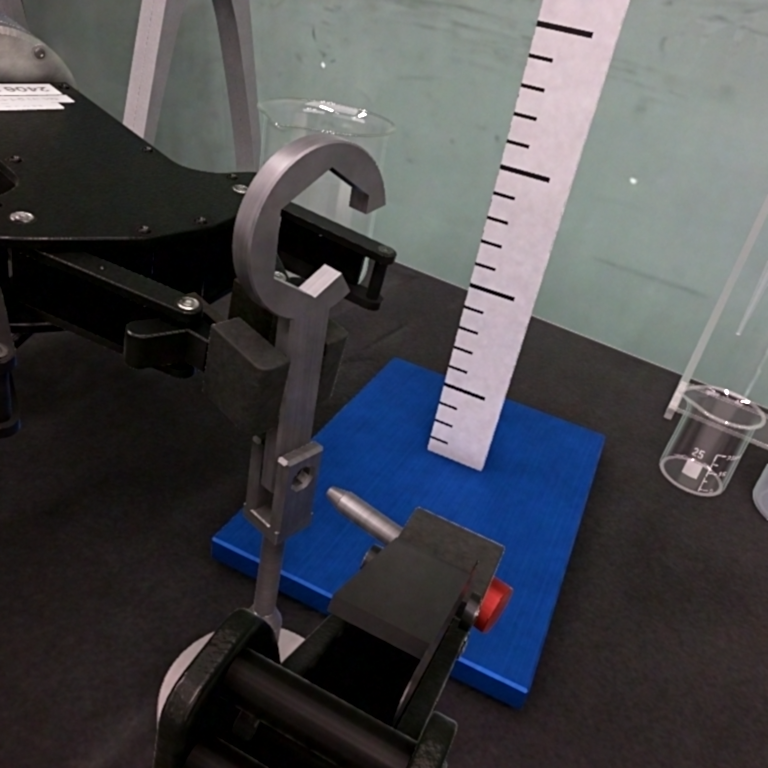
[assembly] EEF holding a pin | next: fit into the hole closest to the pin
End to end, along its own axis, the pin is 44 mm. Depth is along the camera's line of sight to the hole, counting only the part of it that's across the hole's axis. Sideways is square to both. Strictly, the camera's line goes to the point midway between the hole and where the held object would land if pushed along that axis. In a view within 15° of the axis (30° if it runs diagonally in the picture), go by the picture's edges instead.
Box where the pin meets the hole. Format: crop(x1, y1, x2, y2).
crop(200, 390, 400, 590)
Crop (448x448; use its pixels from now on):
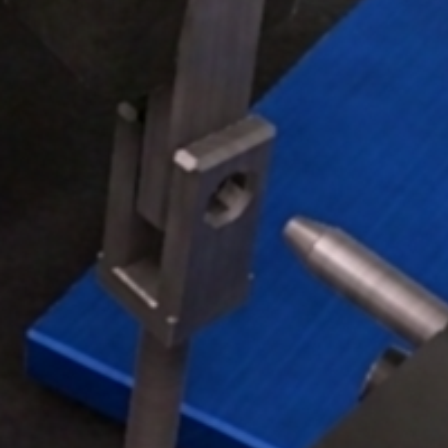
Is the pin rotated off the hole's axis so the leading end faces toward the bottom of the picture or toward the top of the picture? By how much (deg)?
4 degrees down
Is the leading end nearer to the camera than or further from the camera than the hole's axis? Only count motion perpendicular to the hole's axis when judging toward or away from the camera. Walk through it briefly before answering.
Leading end at (290, 226), hole at (230, 196)
Gap along the axis ≈ 11.2 mm
Pushed straight in, it lands at (215, 164)
Its miss has a component of 32.6 px nearer to the camera
Scale that way ≈ 5.02 px/mm
Offset = 32.6 / 5.02 = 6.5 mm
Final answer: nearer
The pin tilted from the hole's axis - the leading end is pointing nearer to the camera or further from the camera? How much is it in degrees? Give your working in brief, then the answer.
Leading end at (290, 226)
10 mm back along its center line: (368, 282)
If it were straight, that would be at (361, 286)
The difference has a component of 2.9 px further from the camera
At about 4.45 px/mm, that's 2.9 / 4.45 = 0.7 mm
Its rear end leans asin(0.7 / 10) = 4° that way, so its leading end points nearer to the camera
Final answer: 4 degrees nearer
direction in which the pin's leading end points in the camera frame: [-0.78, -0.46, 0.43]
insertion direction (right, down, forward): [-0.72, -0.49, 0.50]
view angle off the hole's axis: 59 degrees
